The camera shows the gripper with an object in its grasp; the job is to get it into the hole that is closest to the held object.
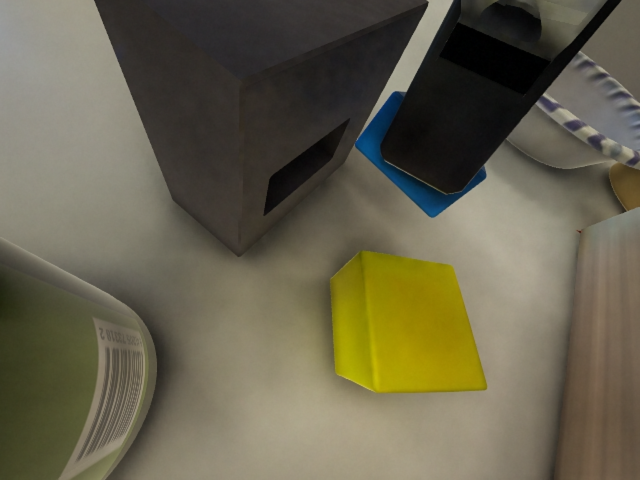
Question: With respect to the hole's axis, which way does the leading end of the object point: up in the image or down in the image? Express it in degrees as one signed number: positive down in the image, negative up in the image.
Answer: -4.3

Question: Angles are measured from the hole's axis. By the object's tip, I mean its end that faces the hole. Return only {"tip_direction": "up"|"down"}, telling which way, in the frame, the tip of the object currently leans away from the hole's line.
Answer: {"tip_direction": "up"}

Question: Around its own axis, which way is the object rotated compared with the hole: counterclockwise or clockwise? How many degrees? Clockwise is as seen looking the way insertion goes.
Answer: Clockwise, 19.4°

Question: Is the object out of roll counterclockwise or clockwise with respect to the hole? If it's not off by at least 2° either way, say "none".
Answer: Clockwise

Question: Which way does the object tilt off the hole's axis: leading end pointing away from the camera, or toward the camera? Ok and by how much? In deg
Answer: Toward, 1.0°

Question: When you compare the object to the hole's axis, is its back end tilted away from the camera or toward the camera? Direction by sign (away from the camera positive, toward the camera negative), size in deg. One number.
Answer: 1.0
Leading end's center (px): (388, 114)
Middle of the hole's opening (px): (308, 166)
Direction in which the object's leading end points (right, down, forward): [-0.72, -0.69, 0.02]
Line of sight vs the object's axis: 81.5°
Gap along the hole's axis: 9.4 mm
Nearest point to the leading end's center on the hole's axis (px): (330, 184)
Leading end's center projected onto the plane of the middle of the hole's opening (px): (364, 96)
